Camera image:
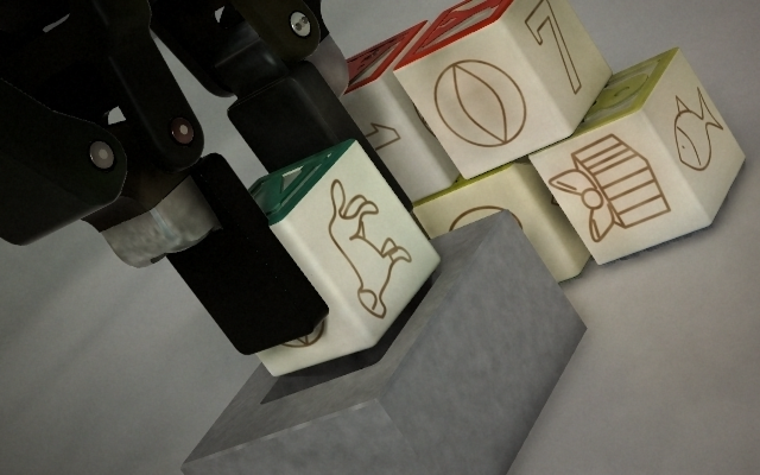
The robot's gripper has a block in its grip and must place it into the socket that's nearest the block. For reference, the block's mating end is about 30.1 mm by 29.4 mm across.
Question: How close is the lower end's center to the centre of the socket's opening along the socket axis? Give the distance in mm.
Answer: 0.3 mm
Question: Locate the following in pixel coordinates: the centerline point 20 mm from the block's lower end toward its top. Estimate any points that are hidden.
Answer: (301, 239)
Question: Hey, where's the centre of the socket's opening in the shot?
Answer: (351, 337)
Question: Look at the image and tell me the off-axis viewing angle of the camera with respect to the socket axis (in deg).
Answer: 73°
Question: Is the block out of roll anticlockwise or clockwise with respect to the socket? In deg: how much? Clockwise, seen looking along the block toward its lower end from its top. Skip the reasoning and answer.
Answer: clockwise, 5°
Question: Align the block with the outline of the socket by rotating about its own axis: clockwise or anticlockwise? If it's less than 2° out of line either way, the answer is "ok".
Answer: anticlockwise
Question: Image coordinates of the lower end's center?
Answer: (358, 319)
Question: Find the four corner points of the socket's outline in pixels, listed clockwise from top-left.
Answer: (326, 315), (443, 269), (379, 362), (257, 406)
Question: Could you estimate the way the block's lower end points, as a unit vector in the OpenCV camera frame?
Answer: [0.55, 0.79, 0.27]
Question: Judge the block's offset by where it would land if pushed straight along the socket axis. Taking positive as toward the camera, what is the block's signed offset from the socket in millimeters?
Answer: -5.6 mm
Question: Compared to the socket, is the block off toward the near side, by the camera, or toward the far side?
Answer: Toward the far side, 5.6 mm.
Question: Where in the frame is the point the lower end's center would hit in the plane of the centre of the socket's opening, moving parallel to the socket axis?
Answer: (359, 321)
